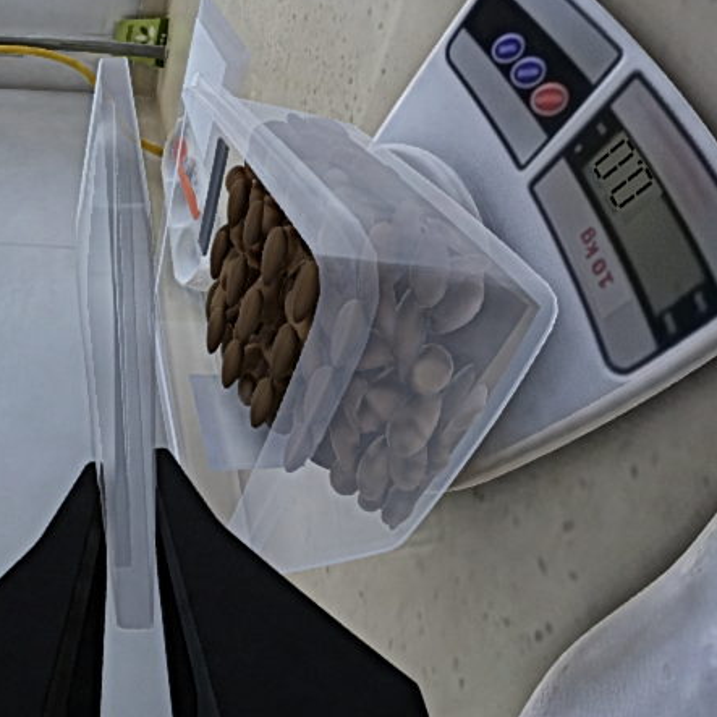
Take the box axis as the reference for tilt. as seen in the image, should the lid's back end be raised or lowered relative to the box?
it should be raised.

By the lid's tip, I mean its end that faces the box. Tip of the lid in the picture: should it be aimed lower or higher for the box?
lower

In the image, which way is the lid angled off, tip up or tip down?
Tip up

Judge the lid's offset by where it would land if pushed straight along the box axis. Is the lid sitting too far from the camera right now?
No

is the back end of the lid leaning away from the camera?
yes
